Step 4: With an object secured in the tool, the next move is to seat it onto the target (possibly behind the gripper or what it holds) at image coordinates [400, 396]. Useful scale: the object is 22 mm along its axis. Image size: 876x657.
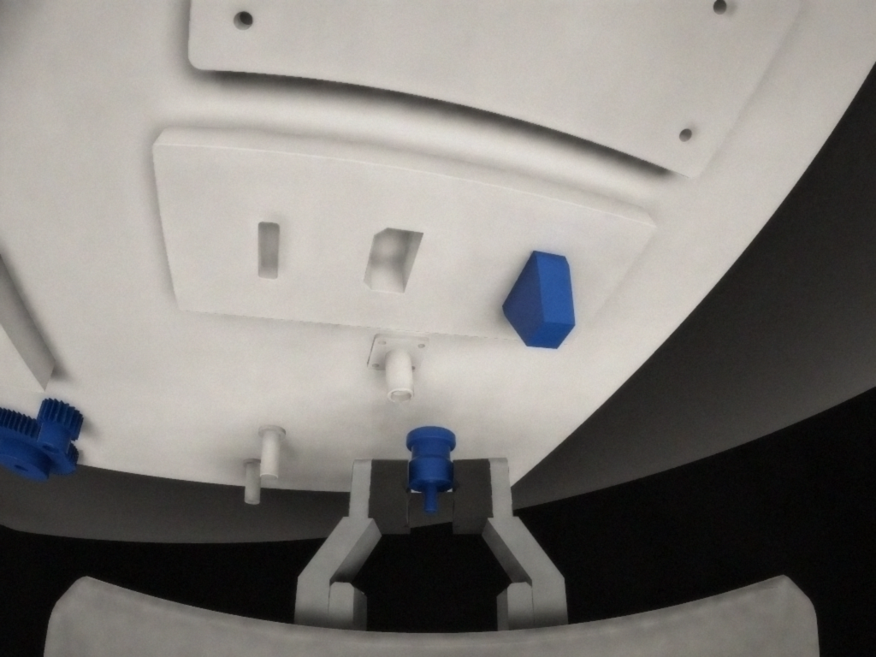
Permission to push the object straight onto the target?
Not yet. Swing the object's tail end 6.3° right, pivoting on its leading end. Shift the object 0.76 cm left. Then push it straight on.

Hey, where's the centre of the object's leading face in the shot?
[430, 436]

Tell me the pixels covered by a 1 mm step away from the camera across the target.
1.7

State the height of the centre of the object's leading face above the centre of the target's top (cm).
1.41 cm

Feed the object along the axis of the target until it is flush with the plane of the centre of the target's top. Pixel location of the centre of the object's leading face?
[426, 394]

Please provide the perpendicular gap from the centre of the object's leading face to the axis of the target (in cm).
0.76 cm
